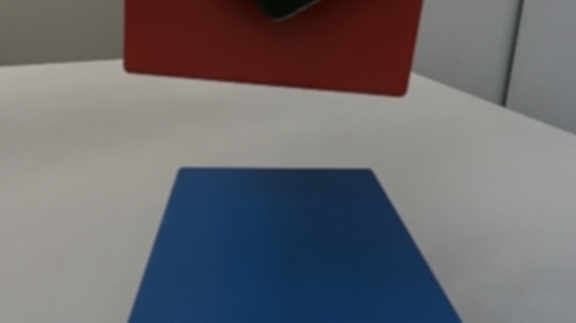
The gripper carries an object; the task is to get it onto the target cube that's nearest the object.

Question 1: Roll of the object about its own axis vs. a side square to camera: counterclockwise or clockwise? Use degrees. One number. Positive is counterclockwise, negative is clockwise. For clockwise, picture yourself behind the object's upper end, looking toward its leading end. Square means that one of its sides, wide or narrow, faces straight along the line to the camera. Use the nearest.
1.9
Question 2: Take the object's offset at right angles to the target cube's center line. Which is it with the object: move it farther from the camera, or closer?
Move it closer to the camera, 19 mm.
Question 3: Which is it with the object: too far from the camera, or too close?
Too far from the camera, 19 mm.
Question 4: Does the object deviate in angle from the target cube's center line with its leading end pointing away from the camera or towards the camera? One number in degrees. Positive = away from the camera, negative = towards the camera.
-1.4
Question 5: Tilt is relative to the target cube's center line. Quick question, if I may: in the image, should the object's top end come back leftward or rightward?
It should come back 4.1° leftward.
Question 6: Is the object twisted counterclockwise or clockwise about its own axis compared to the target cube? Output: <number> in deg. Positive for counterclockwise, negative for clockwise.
-1.5
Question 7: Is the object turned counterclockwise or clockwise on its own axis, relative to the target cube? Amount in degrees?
1.5° clockwise
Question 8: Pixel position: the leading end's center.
(263, 55)
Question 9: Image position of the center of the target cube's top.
(284, 229)
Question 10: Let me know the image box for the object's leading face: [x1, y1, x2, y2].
[120, 29, 408, 100]
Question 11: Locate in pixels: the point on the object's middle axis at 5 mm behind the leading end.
(265, 33)
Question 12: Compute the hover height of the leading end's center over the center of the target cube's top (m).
0.029
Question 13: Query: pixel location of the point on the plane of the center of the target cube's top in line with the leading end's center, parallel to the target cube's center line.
(260, 176)
